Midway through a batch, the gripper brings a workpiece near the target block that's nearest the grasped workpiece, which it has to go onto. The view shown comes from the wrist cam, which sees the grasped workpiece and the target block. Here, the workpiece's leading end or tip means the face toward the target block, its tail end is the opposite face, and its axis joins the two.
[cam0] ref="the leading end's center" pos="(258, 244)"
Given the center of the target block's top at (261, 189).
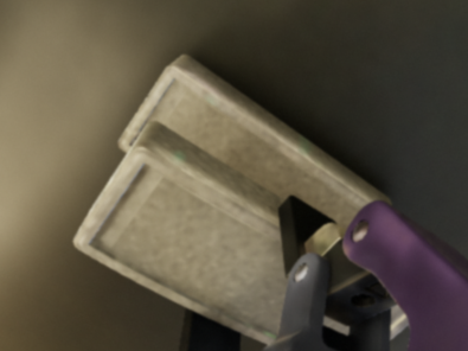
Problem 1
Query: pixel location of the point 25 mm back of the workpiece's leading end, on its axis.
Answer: (261, 286)

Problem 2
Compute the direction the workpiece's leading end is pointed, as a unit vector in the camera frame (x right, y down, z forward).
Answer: [0.02, -0.32, 0.95]

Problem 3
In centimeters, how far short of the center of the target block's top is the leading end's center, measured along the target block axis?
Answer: 2.51 cm

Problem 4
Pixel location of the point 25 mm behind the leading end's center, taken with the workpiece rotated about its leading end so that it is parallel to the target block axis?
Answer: (251, 287)

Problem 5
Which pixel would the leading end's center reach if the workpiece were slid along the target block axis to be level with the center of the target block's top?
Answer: (263, 209)

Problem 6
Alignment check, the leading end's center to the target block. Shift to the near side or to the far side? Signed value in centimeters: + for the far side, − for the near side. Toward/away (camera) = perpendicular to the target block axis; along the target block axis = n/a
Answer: -0.99

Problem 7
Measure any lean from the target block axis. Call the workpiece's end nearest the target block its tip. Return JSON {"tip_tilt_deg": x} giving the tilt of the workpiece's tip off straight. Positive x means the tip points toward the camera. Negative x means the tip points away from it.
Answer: {"tip_tilt_deg": -2}

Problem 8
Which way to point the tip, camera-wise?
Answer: Toward the camera.

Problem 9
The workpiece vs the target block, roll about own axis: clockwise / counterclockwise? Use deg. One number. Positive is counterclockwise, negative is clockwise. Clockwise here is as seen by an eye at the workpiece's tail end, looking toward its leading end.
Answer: 0

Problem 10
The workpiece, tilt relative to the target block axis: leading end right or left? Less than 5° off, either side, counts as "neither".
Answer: left

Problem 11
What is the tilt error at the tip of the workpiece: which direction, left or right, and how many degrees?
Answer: Left, 7°

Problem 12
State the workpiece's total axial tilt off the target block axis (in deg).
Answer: 8°
